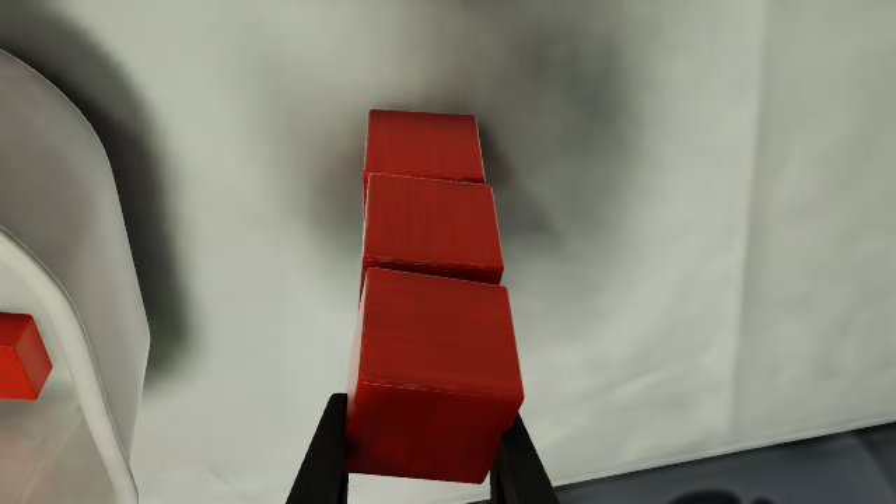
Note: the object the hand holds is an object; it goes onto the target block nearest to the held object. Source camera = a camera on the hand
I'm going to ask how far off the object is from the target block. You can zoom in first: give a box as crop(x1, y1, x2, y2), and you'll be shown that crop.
crop(240, 194, 550, 504)
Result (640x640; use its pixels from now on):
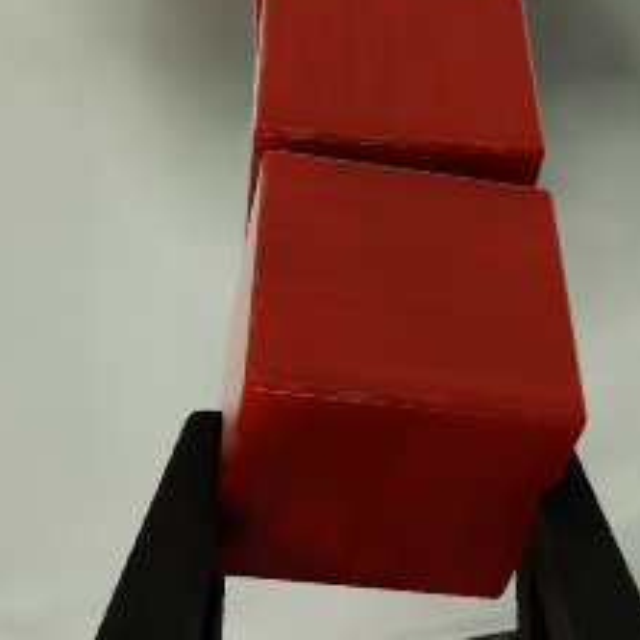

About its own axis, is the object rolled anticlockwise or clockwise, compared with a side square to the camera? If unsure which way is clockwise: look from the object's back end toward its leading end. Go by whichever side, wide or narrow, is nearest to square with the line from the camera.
Clockwise

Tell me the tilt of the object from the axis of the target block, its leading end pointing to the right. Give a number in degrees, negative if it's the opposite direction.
1

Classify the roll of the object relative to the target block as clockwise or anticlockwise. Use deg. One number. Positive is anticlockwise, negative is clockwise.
-4

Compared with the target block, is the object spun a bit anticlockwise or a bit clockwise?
clockwise

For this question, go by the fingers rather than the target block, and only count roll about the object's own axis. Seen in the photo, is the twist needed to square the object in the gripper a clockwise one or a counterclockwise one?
It's a counterclockwise twist.

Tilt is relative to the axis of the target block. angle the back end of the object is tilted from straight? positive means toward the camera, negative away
+3°

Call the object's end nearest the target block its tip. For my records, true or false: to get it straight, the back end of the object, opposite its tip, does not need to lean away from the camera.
False
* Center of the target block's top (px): x=384, y=240
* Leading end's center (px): x=382, y=266
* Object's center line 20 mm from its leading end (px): x=384, y=410
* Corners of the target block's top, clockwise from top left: x=253, y=127, x=550, y=151, x=495, y=334, x=236, y=319
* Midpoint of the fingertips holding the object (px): x=373, y=437
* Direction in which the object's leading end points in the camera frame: [-0.04, -0.65, 0.76]
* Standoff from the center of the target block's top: 3 mm
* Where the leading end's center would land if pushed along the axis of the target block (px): x=382, y=249
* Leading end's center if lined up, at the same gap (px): x=385, y=257
